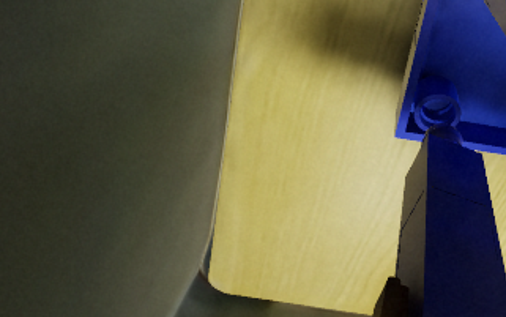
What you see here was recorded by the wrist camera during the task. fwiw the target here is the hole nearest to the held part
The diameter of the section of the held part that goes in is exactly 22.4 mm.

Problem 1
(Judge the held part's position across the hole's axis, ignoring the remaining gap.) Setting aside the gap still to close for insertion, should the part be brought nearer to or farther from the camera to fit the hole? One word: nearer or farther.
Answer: farther

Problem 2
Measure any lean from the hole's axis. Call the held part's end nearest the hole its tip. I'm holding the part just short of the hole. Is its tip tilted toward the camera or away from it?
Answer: Away from the camera.

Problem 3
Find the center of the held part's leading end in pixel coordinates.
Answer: (442, 137)

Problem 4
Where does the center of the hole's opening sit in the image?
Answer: (437, 114)

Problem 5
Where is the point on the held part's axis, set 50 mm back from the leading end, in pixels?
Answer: (444, 201)

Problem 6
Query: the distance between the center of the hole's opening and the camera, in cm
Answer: 24.2 cm

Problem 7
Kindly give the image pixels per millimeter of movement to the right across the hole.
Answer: 1.5

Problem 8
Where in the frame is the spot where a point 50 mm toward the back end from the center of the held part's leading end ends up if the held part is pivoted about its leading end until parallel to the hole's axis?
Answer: (451, 207)

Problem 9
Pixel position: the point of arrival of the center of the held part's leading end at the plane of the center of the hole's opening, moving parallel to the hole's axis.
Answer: (437, 104)
